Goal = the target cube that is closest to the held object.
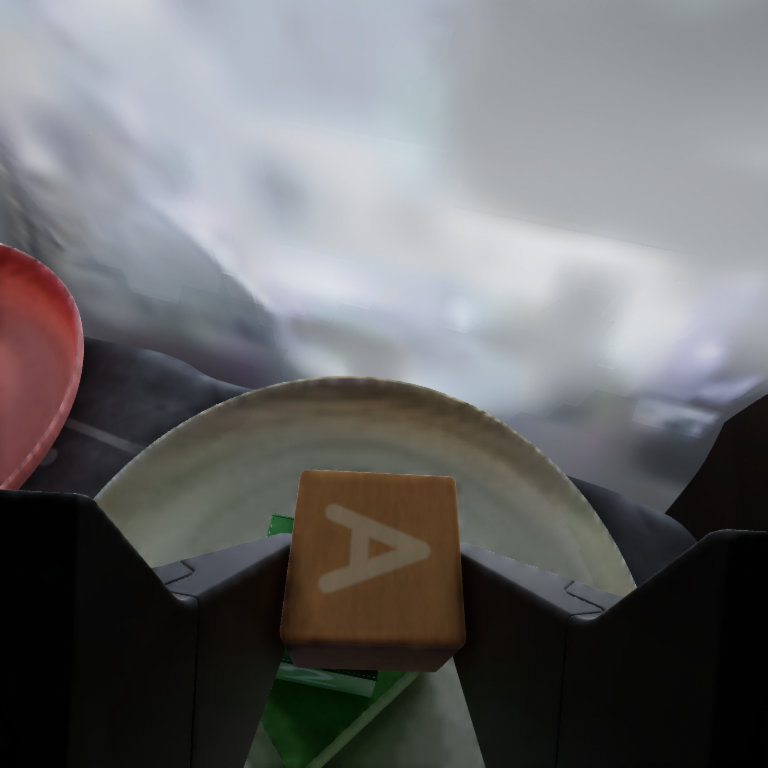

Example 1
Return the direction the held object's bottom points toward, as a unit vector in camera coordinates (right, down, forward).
[-0.07, 0.59, 0.81]
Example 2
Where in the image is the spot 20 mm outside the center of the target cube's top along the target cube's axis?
[316, 560]
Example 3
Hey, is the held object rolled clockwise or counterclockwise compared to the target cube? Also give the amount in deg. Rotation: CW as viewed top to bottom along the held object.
8 deg counterclockwise
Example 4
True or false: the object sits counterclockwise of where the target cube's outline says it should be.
True.
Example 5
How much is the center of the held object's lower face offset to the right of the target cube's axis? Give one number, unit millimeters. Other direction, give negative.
10.6
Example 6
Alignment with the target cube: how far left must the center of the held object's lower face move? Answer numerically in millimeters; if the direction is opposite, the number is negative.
10.6
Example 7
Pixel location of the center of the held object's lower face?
[368, 594]
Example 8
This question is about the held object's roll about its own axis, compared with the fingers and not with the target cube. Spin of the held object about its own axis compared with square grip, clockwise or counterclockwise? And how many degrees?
1 deg counterclockwise
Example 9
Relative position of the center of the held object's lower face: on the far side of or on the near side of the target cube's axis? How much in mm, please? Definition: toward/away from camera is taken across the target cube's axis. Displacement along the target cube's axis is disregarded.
2.5 mm to the near side
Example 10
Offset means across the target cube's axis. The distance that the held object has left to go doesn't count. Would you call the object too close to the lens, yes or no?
Yes
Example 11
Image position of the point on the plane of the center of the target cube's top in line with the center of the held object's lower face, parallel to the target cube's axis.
[368, 600]
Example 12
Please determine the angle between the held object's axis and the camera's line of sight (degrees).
15
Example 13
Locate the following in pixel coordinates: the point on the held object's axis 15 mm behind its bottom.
[372, 573]
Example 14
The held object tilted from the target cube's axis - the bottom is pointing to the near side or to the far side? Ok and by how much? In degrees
1 deg to the far side
